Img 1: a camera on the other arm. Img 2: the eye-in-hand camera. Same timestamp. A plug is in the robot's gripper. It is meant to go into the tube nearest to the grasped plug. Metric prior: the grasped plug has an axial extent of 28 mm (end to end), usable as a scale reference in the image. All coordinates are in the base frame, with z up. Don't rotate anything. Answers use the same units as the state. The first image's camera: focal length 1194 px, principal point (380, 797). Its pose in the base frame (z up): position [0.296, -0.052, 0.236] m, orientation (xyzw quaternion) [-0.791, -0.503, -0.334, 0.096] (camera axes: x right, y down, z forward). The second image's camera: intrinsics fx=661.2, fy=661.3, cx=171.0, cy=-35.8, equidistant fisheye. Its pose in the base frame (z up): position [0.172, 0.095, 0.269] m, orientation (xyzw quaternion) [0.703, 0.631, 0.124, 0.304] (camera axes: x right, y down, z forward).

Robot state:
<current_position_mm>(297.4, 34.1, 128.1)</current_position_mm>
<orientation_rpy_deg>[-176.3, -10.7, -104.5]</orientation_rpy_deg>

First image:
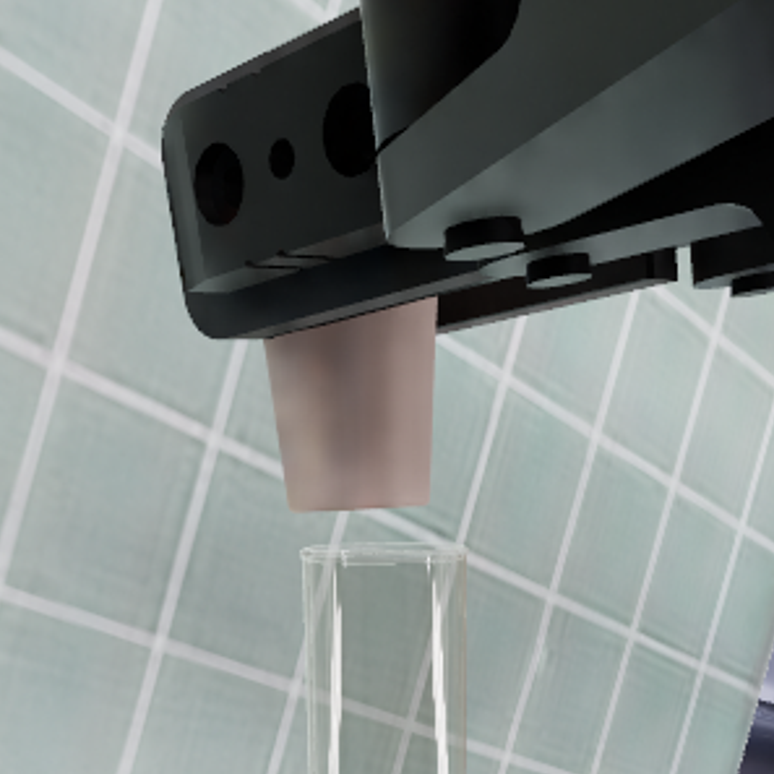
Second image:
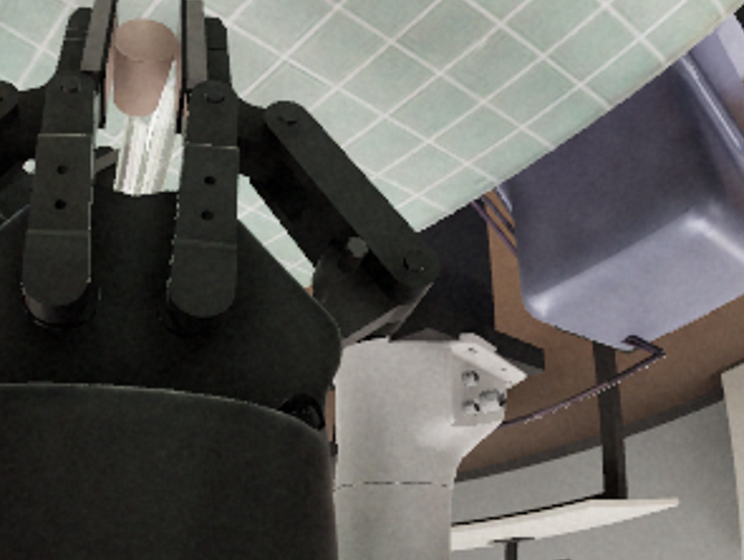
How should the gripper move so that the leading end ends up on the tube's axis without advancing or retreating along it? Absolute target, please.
(299.5, 40.3, 124.2)
